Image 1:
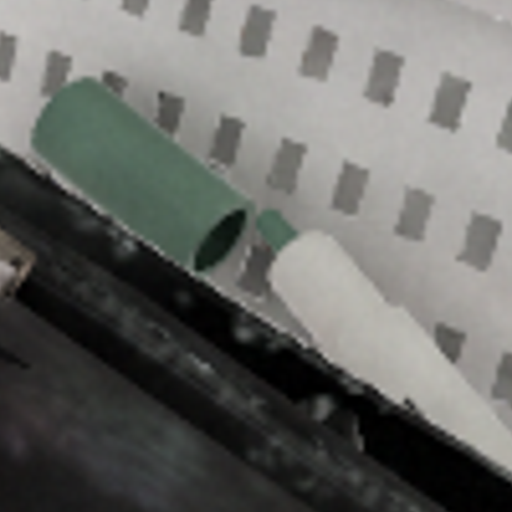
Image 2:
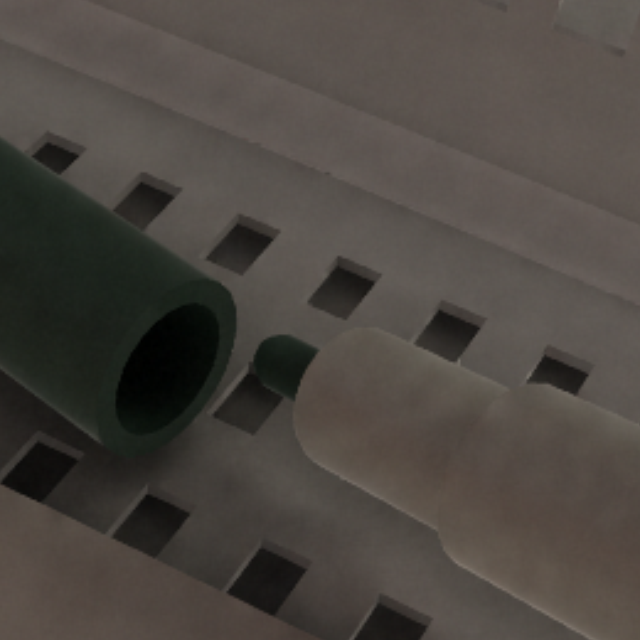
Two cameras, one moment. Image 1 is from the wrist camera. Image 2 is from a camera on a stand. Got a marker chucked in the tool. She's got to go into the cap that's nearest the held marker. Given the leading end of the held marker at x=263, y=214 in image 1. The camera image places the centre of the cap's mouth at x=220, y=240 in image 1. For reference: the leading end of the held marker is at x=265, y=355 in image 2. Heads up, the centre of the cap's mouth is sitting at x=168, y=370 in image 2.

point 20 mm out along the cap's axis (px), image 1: x=334, y=331
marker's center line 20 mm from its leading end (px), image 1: x=351, y=321
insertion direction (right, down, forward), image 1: [-0.77, -0.61, 0.21]
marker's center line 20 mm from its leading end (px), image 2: x=469, y=458
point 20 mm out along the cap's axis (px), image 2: x=384, y=522
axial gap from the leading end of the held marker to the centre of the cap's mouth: 3 mm
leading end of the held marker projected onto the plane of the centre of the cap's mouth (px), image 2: x=232, y=332
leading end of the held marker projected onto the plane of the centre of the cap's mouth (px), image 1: x=244, y=200

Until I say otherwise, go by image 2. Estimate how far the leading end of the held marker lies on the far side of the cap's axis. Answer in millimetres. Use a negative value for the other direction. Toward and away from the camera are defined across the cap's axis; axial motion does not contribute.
5

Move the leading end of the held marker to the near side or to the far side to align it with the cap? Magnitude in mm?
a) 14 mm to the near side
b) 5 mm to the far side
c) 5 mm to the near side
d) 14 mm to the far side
c

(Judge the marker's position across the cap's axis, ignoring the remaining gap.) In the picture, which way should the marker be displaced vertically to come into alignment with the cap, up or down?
Down

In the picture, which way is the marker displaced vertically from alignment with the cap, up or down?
Up

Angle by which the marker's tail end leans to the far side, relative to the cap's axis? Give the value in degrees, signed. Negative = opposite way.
-15

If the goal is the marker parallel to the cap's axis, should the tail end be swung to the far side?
yes

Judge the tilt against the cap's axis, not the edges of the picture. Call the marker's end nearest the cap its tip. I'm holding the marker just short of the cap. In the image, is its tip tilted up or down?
Down

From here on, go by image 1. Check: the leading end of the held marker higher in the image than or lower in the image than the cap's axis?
higher

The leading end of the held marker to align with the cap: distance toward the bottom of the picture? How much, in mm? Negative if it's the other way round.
6

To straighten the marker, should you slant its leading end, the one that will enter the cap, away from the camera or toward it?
toward
